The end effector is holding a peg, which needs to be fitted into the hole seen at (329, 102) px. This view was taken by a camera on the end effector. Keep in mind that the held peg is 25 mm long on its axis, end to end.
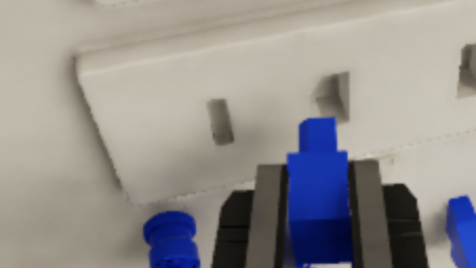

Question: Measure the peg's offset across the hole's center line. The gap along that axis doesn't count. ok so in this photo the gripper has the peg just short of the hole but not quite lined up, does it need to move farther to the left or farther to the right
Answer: farther to the right

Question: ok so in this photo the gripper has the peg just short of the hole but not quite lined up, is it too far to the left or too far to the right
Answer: too far to the left

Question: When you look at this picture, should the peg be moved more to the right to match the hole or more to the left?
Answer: right

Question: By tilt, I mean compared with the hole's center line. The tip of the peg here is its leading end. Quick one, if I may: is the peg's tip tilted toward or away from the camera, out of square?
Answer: Toward

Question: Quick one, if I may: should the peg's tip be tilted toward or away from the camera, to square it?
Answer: Away

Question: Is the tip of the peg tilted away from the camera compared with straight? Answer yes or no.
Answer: no

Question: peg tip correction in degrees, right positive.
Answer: -14

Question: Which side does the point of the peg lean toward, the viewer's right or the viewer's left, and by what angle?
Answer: The viewer's right, 14°

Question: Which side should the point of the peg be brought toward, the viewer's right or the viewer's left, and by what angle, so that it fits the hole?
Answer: The viewer's left, 14°

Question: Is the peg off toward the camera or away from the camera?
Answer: toward the camera

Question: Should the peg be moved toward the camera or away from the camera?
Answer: away from the camera

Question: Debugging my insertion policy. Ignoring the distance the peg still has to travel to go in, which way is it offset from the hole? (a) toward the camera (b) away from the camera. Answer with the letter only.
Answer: a
